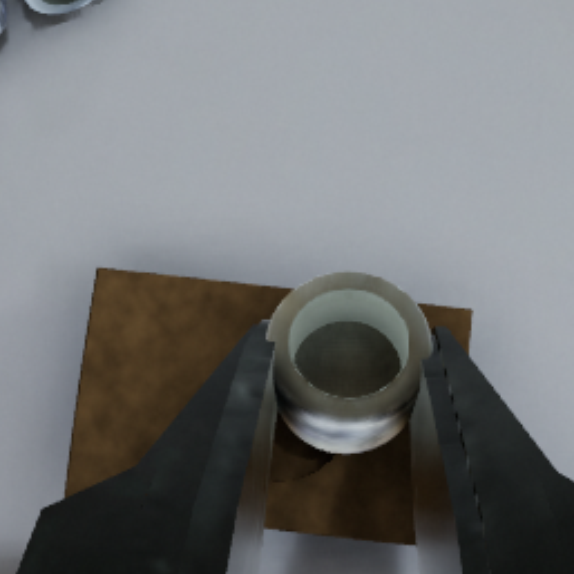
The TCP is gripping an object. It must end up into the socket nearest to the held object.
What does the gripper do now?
Swing the object's back end 17 degrees toward the bottom of the picture, pivoting on its leading end. Move the object 7.2 mm left and 1.4 mm toward the bottom of the picture. Then push it straight in.
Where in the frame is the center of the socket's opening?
(278, 408)
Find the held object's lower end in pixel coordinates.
(345, 390)
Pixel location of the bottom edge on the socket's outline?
(278, 481)
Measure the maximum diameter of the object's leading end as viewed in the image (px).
141 px
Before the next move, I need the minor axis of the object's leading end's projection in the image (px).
130 px
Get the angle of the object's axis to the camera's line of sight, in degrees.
22 degrees
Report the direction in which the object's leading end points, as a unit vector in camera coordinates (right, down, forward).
[-0.03, 0.44, 0.90]
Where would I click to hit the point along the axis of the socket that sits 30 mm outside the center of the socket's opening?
(249, 383)
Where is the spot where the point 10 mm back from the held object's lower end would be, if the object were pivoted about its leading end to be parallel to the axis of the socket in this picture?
(346, 381)
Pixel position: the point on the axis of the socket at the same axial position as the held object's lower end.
(274, 404)
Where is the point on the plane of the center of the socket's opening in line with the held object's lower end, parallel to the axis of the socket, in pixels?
(345, 395)
